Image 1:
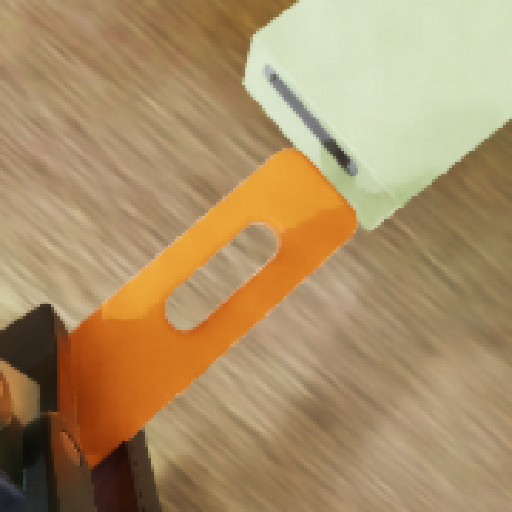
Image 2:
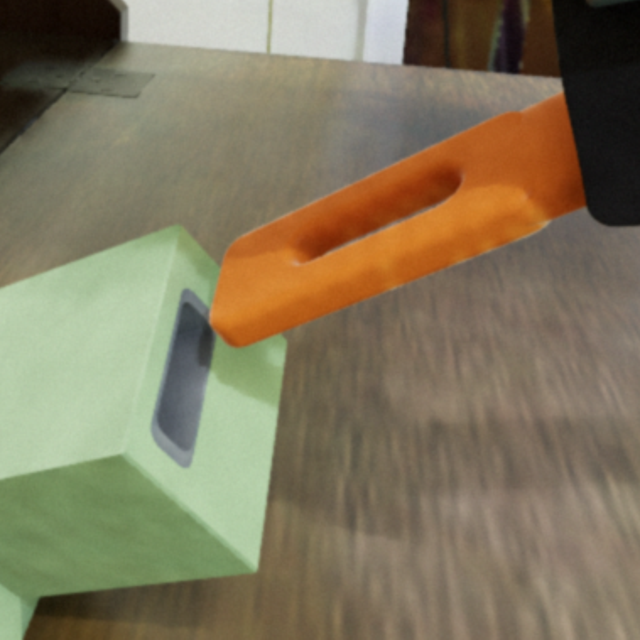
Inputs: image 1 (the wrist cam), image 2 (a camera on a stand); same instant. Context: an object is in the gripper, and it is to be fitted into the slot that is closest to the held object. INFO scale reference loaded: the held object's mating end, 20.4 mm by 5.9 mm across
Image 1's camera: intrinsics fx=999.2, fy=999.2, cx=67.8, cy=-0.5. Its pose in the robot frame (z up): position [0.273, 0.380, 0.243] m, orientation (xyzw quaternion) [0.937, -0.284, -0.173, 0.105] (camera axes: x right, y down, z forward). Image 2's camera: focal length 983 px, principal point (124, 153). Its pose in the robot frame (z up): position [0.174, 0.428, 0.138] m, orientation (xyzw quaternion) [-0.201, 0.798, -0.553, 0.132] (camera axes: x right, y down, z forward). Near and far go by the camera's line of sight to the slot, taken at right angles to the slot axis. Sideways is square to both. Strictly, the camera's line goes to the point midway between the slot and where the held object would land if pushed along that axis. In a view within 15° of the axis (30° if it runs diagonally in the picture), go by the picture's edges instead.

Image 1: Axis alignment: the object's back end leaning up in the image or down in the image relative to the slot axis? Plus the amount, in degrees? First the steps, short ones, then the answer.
Leading end at (326, 181)
50 mm back along its center line: (128, 361)
If it were straight, that would be at (116, 346)
The difference has a component of 17.9 px down in the image
At about 5.82 px/mm, that's 17.9 / 5.82 = 3.1 mm
Its back end leans asin(3.1 / 50) = 4° that way, so its leading end points up in the image
Final answer: Down, 4°
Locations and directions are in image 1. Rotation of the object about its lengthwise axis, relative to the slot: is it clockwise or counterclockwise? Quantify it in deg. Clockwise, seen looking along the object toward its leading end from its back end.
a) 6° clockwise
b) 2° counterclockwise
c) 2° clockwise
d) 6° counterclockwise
a
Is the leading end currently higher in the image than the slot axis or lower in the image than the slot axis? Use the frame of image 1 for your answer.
Lower
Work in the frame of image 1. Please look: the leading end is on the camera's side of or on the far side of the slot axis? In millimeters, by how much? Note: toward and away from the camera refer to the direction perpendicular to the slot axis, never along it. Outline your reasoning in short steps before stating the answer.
Image 1: leading end at (326, 181), slot at (308, 119)
Image 2: leading end at (224, 297), slot at (186, 373)
Let g be the gap along the axis, d the offset away from image 1's camera, and s the offset downward in image 1
s ≈ 11.1 mm
In image 1 it looks 4.7 mm out along the axis: 0.97 g + 0.25 d - 0.01 s = 4.7
In image 2 it looks -9.4 mm across the axis (down is positive): 0.74 d - 0.68 s = -9.4
Solving: g = 5.6 mm, d = -2.5 mm
Final answer: Camera's side, 2.5 mm
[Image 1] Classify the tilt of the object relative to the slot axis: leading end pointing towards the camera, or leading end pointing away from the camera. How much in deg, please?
Away, 5°
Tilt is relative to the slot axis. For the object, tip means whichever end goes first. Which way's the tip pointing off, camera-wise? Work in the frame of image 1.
Away from the camera.
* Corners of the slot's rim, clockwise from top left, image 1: (272, 70), (351, 160), (344, 169), (269, 82)
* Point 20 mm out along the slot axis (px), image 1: (228, 181)
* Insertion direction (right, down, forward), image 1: [0.80, -0.58, 0.14]
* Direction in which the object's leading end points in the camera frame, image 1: [0.77, -0.60, 0.23]
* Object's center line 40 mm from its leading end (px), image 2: (469, 189)
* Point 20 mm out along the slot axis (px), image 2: (305, 343)
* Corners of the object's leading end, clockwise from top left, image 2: (222, 244), (244, 269), (226, 354), (201, 328)
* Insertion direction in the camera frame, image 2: [-0.77, 0.33, 0.55]
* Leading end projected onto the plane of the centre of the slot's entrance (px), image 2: (193, 306)
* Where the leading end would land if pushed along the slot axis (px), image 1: (349, 163)
